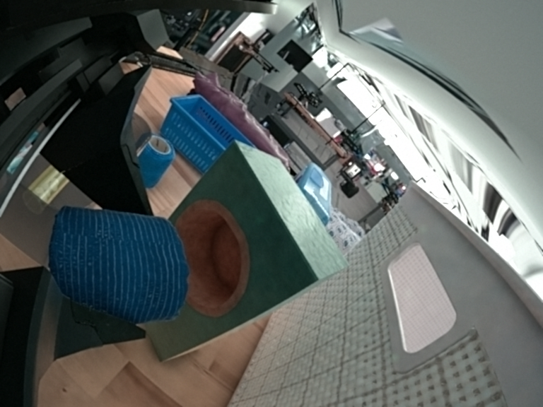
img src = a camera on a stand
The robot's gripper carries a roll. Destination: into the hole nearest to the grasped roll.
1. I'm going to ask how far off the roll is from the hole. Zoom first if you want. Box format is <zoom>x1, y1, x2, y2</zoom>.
<zoom>40, 80, 360, 400</zoom>
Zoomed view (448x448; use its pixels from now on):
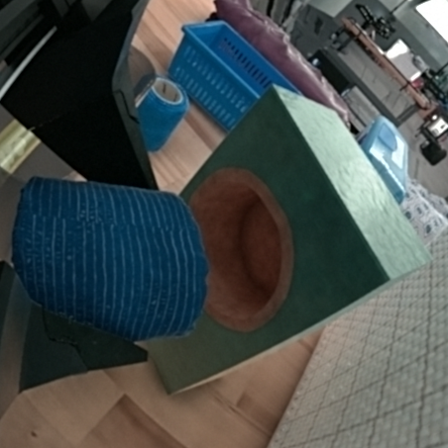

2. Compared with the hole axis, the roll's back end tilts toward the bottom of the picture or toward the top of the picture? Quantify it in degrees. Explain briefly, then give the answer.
Leading end at (180, 266)
50 mm back along its center line: (31, 258)
If it were straight, that would be at (34, 275)
The difference has a component of 17.3 px toward the top of the picture
At about 3.62 px/mm, that's 17.3 / 3.62 = 4.8 mm
Its back end leans asin(4.8 / 50) = 6° that way, so its leading end points toward the bottom of the picture
Final answer: 6 deg up

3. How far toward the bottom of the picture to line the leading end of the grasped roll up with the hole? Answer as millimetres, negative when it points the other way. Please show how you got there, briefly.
Leading end at (180, 266), hole at (227, 249)
Gap along the axis ≈ 24.1 mm
Pushed straight in, it lands at (232, 261)
Its miss has a component of 11.8 px toward the bottom of the picture
Scale that way ≈ 2.57 px/mm
Offset = 11.8 / 2.57 = 4.6 mm
Final answer: -4.6

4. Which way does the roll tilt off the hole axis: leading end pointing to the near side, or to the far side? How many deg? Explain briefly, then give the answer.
If it were straight, the roll would be seen about 57° from end-on
It's seen about 69° from end-on
Its back end leans 69 - 57 = 12° to the far side, so its leading end points to the near side
Final answer: 12 deg to the near side

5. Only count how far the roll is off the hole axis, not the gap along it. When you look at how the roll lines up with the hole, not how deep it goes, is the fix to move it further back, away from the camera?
Yes
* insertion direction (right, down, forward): [0.55, 0.09, 0.83]
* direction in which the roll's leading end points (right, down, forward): [0.71, 0.14, 0.69]
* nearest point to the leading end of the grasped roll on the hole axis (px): (175, 253)
